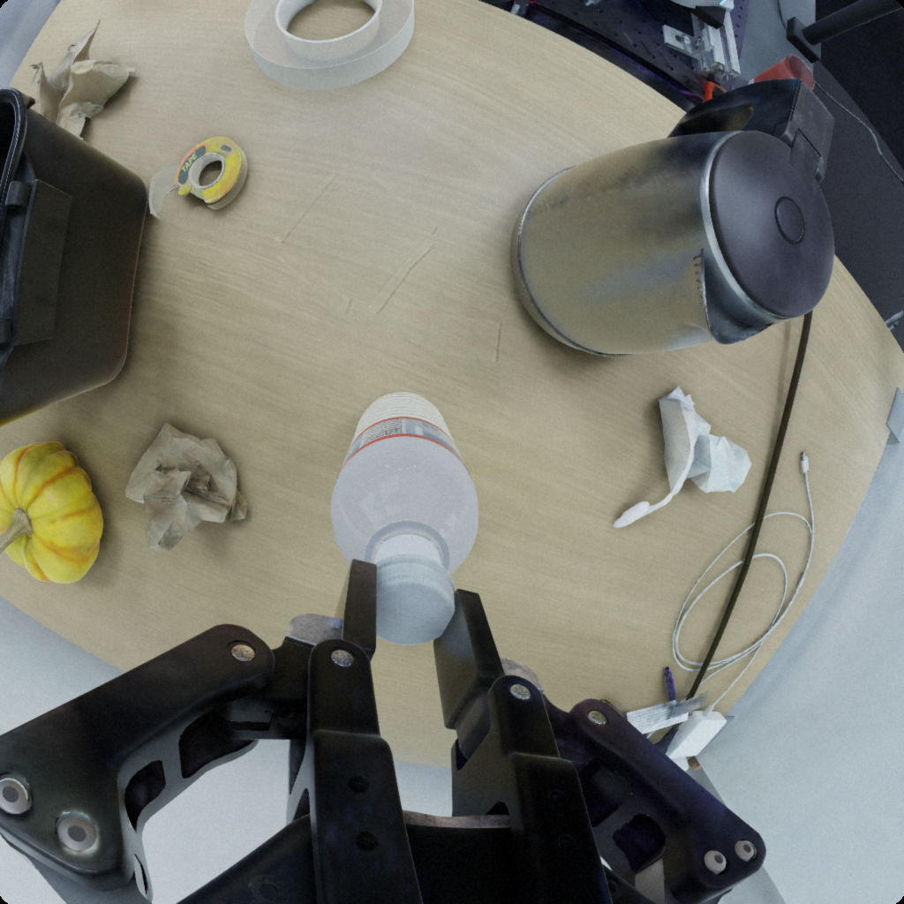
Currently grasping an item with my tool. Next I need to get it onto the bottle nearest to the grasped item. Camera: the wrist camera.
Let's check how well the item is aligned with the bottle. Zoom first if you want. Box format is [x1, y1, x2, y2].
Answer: [360, 500, 520, 660]
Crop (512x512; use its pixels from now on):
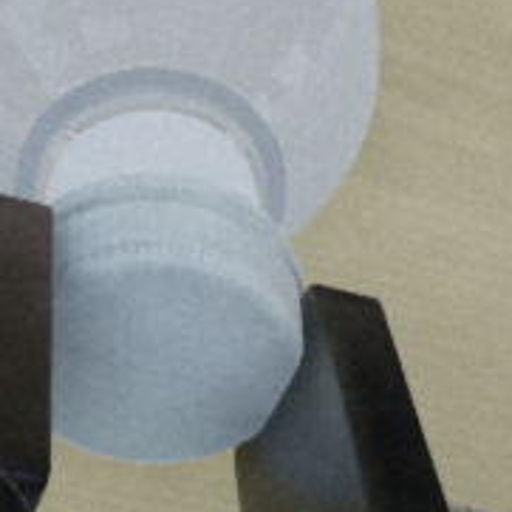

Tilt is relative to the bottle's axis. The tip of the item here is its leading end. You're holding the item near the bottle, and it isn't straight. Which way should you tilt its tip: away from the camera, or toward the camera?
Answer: away

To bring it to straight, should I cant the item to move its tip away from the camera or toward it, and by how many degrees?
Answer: Tip away from the camera, 6°

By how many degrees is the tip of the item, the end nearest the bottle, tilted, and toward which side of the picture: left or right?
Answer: 2° to the right

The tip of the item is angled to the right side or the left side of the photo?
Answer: It is angled to the right side.
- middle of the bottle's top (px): (154,248)
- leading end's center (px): (153,288)
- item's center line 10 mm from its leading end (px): (153,359)
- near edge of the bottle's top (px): (148,151)
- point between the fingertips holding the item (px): (150,327)
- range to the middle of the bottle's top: 14.2 cm
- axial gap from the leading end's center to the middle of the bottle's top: 7.5 mm
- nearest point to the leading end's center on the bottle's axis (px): (156,289)
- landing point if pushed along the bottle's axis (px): (151,246)
